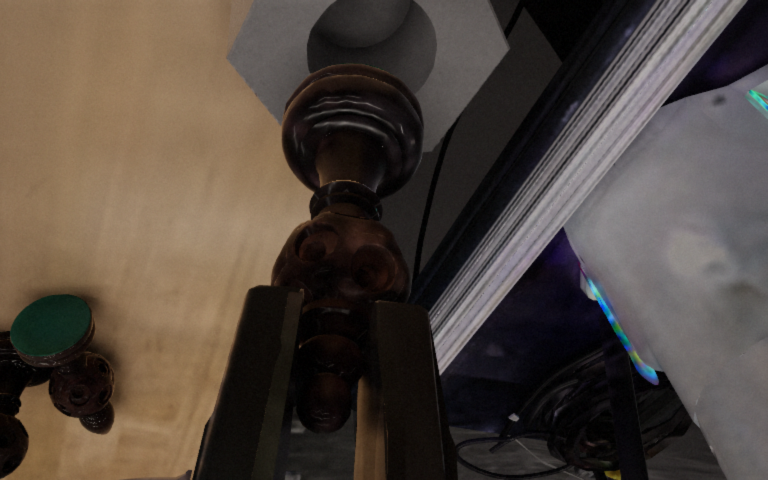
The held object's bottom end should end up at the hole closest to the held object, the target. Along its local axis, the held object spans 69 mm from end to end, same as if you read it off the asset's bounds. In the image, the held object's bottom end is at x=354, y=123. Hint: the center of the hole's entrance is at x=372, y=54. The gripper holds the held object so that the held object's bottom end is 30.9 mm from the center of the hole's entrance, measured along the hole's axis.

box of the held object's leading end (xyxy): [285, 60, 423, 179]
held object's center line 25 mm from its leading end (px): x=346, y=201
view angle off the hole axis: 28°
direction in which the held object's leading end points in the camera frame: [0.02, -0.68, 0.73]
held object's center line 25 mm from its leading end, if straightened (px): x=369, y=201
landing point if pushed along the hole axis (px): x=341, y=53
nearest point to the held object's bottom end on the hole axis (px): x=390, y=124
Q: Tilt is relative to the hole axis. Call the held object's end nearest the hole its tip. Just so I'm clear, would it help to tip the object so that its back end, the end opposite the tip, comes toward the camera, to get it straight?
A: No
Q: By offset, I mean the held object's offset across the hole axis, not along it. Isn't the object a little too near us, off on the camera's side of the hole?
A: Yes
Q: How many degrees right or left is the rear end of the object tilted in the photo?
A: 9° left.
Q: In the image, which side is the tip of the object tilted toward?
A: Right
